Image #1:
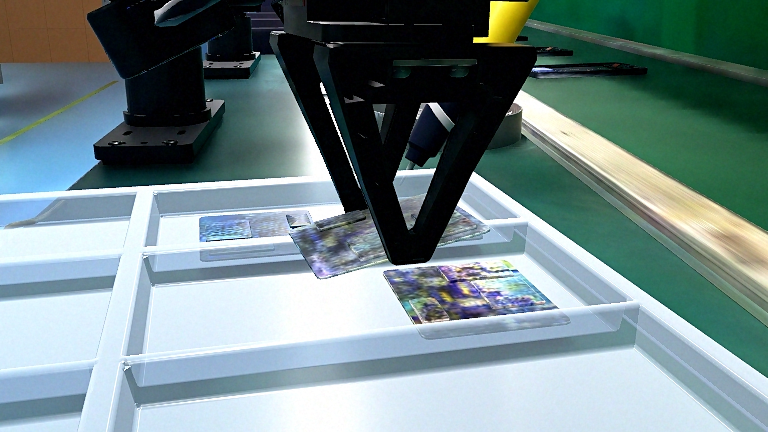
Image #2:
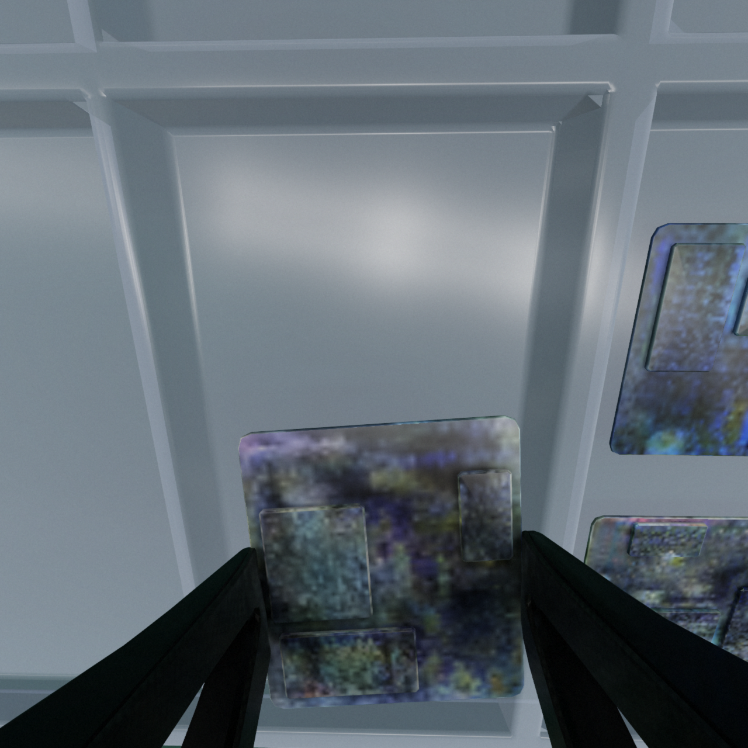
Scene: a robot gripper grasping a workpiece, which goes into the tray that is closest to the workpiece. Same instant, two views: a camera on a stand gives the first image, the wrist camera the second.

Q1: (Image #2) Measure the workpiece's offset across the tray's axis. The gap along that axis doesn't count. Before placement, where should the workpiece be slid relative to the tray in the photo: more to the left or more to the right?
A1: It should be slid more to the left.
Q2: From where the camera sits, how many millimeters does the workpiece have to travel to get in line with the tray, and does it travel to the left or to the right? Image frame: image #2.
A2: 6.4 mm, to the left
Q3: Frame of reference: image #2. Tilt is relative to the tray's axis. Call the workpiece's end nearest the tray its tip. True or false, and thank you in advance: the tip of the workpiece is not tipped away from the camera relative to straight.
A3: False
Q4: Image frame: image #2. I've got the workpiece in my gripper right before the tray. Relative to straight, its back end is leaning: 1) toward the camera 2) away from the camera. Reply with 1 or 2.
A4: 1
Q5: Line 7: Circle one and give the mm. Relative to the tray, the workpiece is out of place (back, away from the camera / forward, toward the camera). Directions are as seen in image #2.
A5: Back, away from the camera, 7.3 mm
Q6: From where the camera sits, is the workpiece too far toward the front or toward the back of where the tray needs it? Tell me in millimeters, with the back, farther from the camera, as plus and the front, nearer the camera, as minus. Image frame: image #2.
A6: +7.3 mm
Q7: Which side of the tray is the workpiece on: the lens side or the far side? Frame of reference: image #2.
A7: the far side
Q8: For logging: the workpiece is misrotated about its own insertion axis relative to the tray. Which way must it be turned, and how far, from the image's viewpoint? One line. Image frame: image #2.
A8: clockwise 4 degrees
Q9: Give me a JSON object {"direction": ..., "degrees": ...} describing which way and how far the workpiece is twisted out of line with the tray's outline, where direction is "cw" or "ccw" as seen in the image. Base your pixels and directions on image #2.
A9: {"direction": "ccw", "degrees": 4}
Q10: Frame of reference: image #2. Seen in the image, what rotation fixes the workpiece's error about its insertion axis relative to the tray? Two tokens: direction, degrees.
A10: clockwise 4
